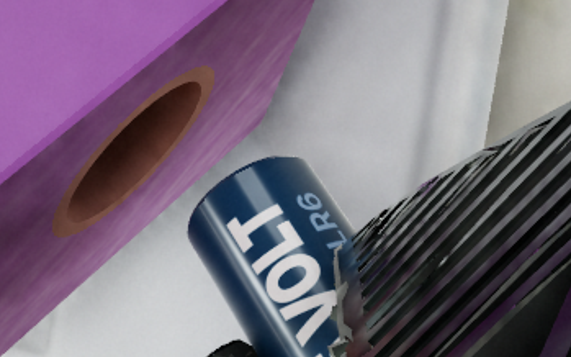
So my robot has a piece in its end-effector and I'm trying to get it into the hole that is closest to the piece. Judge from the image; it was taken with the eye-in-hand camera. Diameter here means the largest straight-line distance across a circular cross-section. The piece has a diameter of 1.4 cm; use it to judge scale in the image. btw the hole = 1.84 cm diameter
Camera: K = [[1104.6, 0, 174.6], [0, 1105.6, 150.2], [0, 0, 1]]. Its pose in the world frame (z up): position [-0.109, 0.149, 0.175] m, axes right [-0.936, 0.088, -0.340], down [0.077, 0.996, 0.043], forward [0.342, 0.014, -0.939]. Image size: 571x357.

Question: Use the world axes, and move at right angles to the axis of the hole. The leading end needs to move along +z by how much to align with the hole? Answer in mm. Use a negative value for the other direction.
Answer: +4.2
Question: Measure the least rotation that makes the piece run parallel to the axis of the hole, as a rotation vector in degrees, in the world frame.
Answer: [-15, -15, 8]
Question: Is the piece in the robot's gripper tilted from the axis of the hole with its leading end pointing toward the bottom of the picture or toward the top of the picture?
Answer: up
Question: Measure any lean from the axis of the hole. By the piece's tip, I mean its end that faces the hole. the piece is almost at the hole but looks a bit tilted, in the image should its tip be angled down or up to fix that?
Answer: its tip should be angled down.
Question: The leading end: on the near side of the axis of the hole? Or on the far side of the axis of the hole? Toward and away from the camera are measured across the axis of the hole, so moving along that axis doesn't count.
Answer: far side
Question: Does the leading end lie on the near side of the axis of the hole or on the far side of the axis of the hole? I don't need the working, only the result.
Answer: far side
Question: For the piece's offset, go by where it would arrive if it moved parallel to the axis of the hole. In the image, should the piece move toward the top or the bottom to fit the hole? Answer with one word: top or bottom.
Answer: bottom
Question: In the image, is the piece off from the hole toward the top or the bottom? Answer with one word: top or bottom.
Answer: top
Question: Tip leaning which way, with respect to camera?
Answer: Away from the camera.
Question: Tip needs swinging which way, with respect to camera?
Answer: Toward the camera.
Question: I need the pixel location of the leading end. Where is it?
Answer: (246, 198)
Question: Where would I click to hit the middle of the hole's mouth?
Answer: (135, 153)
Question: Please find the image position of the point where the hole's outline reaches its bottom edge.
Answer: (71, 222)
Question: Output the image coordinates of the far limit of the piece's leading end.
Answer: (263, 223)
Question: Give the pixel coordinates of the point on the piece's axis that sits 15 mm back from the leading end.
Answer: (325, 321)
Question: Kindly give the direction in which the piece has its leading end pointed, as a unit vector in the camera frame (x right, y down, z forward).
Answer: [-0.45, -0.73, 0.51]
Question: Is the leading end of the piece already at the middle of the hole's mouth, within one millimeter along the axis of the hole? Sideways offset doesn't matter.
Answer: no
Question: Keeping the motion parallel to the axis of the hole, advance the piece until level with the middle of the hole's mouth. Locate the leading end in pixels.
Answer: (170, 128)
